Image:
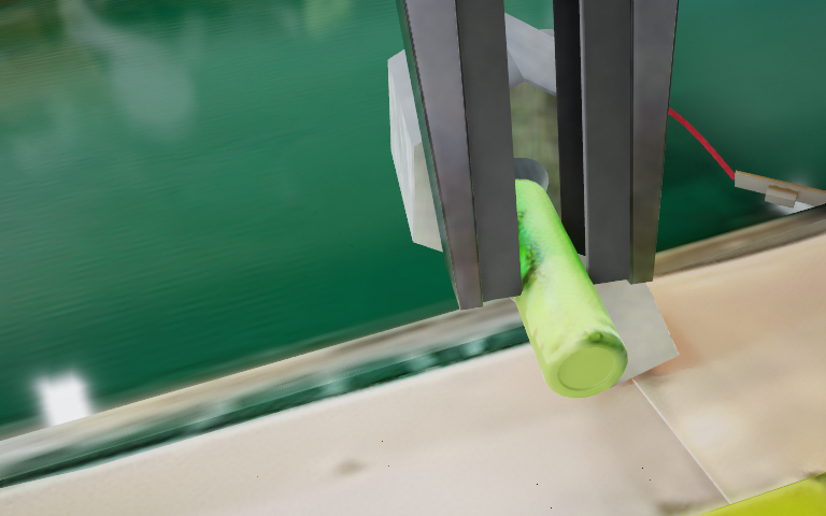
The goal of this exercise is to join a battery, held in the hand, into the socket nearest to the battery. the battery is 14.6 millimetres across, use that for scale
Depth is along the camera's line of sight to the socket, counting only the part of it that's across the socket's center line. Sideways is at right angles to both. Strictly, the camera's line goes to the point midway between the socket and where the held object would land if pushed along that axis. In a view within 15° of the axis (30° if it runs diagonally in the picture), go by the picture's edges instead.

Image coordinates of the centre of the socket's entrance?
[514, 186]
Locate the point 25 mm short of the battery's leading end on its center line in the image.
[545, 273]
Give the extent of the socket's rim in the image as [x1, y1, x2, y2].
[480, 157, 548, 214]
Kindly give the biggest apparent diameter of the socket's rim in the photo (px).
70
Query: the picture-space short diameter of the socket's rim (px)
54
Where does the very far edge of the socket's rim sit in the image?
[524, 211]
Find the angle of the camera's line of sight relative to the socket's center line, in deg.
39
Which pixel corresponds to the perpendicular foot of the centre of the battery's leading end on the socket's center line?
[516, 191]
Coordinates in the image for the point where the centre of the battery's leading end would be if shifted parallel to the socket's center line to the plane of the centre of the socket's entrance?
[513, 201]
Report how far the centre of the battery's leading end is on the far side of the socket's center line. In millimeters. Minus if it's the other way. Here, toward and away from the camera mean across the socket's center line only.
3.8
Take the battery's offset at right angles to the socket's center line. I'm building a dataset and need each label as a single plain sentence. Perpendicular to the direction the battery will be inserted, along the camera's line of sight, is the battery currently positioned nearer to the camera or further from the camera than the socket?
It is positioned further from the camera.
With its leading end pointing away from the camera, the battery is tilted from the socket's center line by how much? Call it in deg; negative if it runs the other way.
4
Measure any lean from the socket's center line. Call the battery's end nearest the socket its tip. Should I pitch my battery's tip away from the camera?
No.
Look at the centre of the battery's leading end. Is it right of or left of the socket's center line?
left
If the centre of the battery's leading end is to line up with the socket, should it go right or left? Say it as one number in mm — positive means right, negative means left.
1.5
